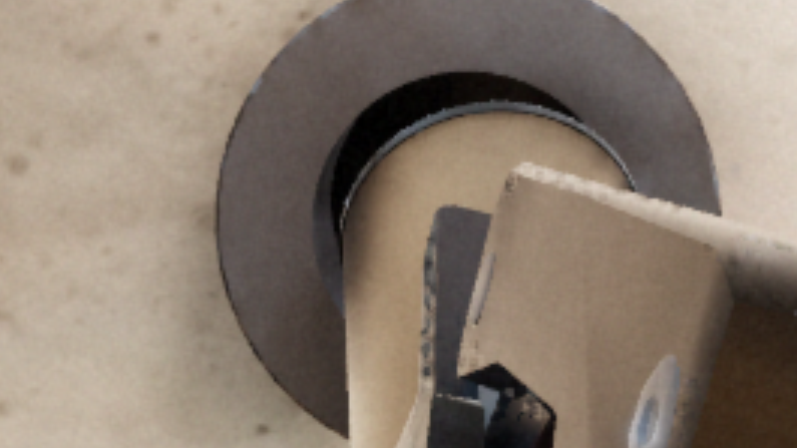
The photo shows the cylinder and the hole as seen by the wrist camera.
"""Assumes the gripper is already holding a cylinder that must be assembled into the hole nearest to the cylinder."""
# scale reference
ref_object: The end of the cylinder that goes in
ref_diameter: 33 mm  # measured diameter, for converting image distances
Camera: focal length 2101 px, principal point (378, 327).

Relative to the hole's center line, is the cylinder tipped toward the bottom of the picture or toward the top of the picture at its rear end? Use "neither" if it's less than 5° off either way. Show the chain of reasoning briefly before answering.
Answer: Leading end at (490, 237)
10 mm back along its center line: (498, 283)
If it were straight, that would be at (488, 251)
The difference has a component of 33.4 px toward the bottom of the picture
At about 9.47 px/mm, that's 33.4 / 9.47 = 3.5 mm
Its rear end leans asin(3.5 / 10) = 20° that way, so its leading end points toward the top of the picture
Answer: Down

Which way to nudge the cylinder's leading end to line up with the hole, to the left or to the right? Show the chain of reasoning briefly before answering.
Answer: Leading end at (490, 237), hole at (465, 225)
Gap along the axis ≈ 7.1 mm
Pushed straight in, it lands at (492, 228)
Its miss has a component of 26.4 px to the right
Scale that way ≈ 8.92 px/mm
Offset = 26.4 / 8.92 = 3.0 mm
Answer: Left

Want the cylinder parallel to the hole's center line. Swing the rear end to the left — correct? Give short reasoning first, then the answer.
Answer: Leading end at (490, 237)
10 mm back along its center line: (498, 283)
If it were straight, that would be at (488, 251)
The difference has a component of 10.9 px to the right
At about 9.59 px/mm, that's 10.9 / 9.59 = 1.1 mm
Its rear end leans asin(1.1 / 10) = 6° that way, so its leading end points to the left
Answer: Yes
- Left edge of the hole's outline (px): (311, 223)
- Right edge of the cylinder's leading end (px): (641, 230)
